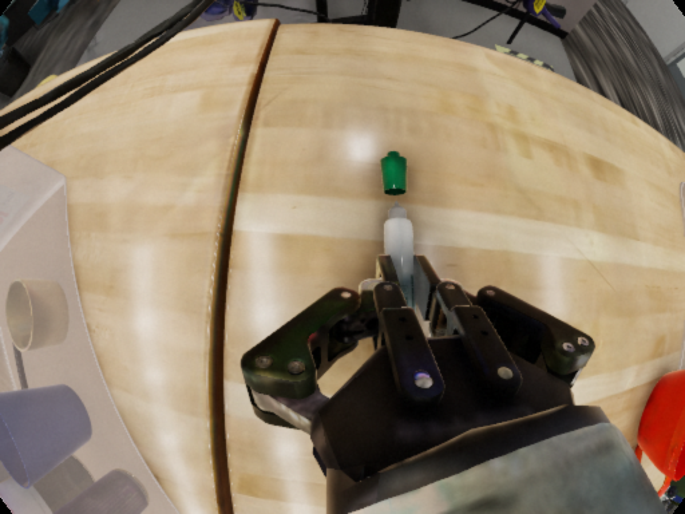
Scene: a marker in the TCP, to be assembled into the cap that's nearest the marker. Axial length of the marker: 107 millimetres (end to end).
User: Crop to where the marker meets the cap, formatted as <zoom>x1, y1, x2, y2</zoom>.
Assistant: <zoom>320, 150, 460, 290</zoom>
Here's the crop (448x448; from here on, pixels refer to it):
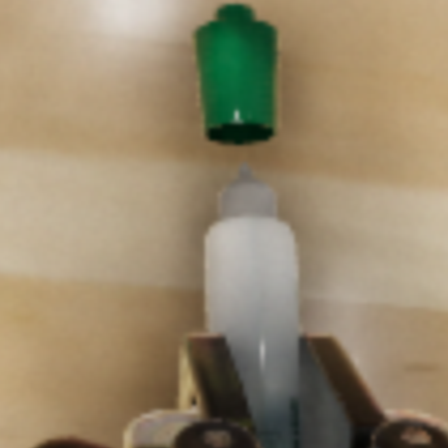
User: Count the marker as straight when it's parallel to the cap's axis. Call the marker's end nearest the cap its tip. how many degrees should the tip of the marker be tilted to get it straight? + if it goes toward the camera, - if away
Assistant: +11°
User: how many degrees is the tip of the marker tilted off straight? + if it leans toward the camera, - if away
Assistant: -11°
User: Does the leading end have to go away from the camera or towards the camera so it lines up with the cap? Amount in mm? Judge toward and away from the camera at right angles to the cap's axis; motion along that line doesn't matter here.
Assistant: Unclear from this view: somewhere between 4.0 mm towards and 7.0 mm away. A closer look or another angle would help.
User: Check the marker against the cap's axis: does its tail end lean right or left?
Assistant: right
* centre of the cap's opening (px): (240, 133)
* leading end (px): (244, 163)
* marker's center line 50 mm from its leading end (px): (257, 407)
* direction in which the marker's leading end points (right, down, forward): [0.01, -0.96, 0.29]
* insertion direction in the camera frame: [0.01, -1.00, 0.10]
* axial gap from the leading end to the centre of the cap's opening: 5.7 mm
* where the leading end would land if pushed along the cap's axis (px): (243, 137)
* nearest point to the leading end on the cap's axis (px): (241, 160)
